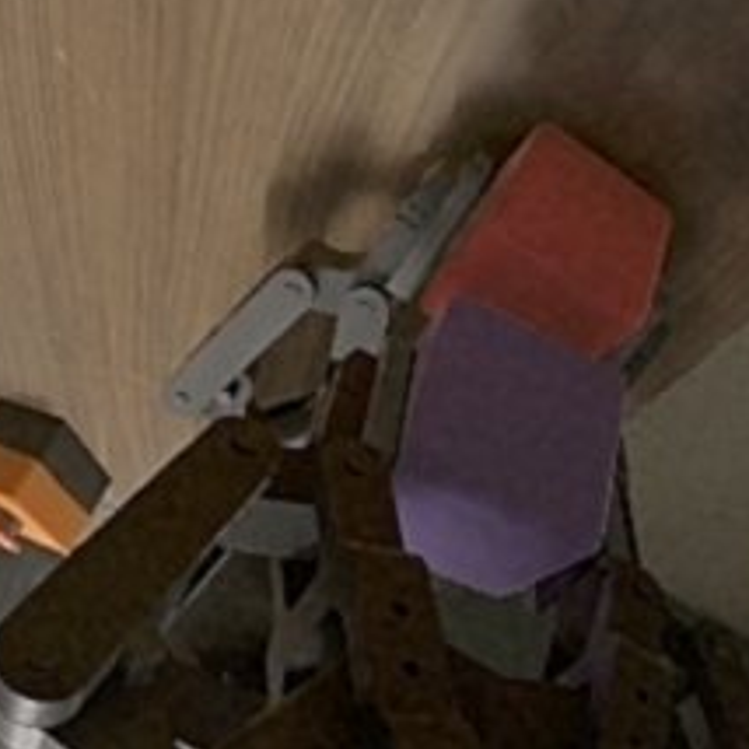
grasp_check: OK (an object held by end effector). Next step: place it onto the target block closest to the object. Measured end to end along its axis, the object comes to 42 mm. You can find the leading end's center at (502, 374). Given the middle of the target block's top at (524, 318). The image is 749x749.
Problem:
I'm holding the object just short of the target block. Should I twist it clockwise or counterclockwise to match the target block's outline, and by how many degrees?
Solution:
Clockwise, 3 degrees.

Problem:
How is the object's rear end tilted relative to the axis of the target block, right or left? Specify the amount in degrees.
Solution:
6 deg right

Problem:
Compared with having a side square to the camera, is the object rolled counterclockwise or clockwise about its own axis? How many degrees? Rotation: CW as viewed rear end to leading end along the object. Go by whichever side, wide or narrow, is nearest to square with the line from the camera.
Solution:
19 deg clockwise
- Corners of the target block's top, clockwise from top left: (494, 223), (644, 327), (547, 396), (416, 312)
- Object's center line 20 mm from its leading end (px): (482, 451)
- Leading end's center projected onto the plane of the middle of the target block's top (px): (524, 318)
